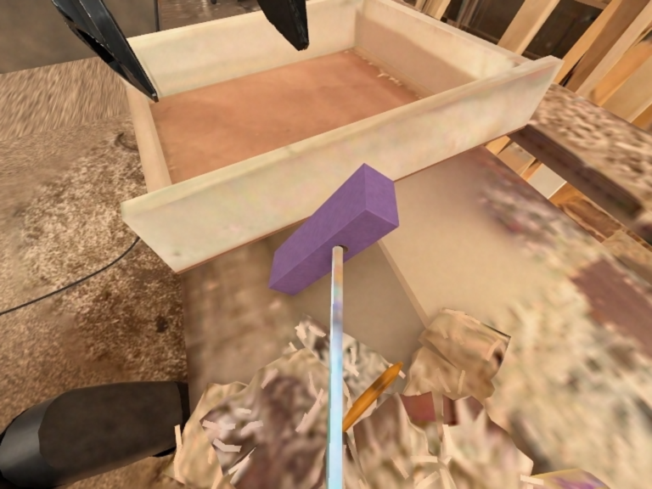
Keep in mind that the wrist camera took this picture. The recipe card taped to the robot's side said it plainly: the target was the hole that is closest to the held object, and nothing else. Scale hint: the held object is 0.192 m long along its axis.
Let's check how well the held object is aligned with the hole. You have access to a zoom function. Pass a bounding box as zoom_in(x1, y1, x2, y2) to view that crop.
zoom_in(280, 210, 380, 310)
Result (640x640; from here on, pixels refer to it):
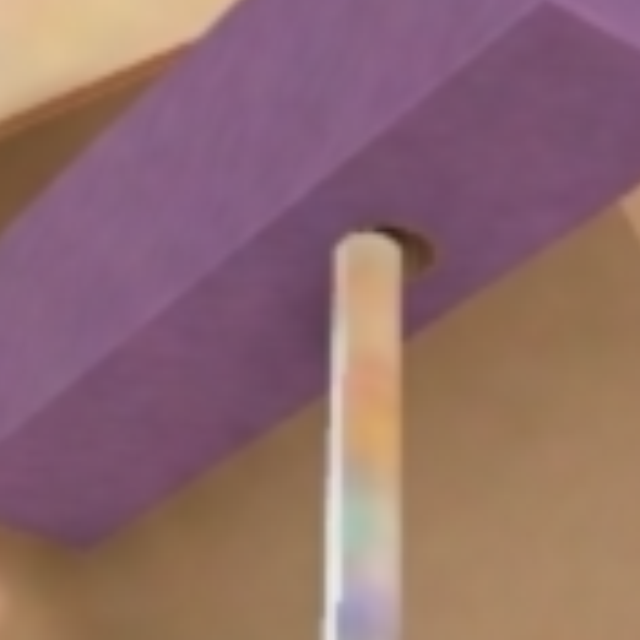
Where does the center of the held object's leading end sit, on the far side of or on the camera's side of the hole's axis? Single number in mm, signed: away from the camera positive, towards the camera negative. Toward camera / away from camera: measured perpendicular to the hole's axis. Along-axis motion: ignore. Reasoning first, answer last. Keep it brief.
Leading end at (368, 242), hole at (387, 253)
Gap along the axis ≈ 0.6 mm
Pushed straight in, it lands at (368, 237)
Its miss has a component of 16.0 px towards the camera
Scale that way ≈ 5.71 px/mm
Offset = 16.0 / 5.71 = 2.8 mm
So: -2.8
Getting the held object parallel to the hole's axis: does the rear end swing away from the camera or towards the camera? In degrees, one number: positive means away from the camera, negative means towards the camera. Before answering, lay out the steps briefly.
If it were straight, the held object would be seen about 56° from end-on
It's seen about 48° from end-on
Its rear end leans 56 - 48 = 8° towards the camera, so its leading end points away from the camera
So: 8
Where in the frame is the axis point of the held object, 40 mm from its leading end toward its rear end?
(362, 609)
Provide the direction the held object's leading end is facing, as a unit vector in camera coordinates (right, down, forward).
[0.04, -0.74, 0.67]
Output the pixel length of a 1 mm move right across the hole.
10.2
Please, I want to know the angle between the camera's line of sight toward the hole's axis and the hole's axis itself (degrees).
56°
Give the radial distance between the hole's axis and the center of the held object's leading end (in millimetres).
3.4 mm
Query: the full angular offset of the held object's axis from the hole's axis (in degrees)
8°
